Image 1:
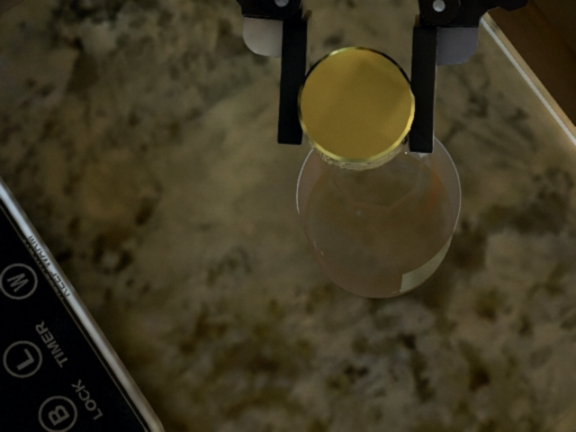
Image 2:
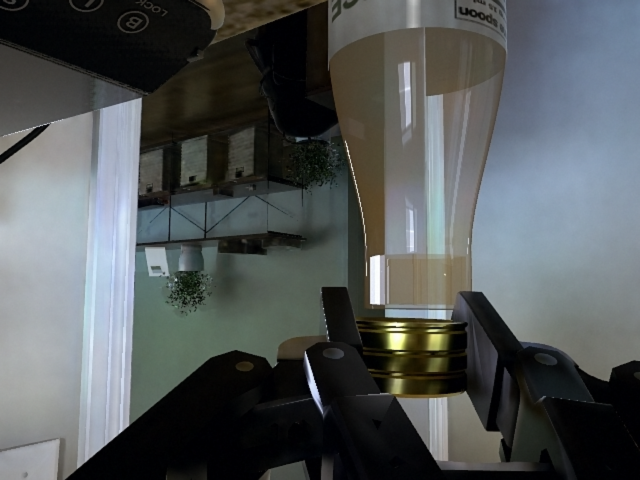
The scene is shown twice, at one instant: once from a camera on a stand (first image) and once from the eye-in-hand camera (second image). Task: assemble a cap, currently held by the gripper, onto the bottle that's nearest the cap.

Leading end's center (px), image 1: (357,114)
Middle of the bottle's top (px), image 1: (378,164)
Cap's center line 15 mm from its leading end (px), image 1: (356,105)
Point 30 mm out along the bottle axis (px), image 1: (378,150)
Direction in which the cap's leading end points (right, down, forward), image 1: [0.06, 0.11, 0.99]
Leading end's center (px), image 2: (403,319)
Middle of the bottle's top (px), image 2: (417,308)
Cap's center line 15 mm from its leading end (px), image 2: (403,374)
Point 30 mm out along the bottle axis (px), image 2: (418,409)
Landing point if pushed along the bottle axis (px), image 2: (403,309)
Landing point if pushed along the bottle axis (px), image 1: (357,115)
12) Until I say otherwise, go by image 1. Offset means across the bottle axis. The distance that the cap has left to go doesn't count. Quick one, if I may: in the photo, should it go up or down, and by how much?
Down, 15 mm
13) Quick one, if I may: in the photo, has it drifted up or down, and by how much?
Up, 15 mm
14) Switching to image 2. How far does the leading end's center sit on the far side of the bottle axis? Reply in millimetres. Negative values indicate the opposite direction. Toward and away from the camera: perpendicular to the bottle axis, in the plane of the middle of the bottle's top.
-16
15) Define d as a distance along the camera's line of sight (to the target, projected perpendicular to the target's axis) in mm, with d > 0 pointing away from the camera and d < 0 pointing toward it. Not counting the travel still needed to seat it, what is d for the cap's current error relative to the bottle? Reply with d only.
-16
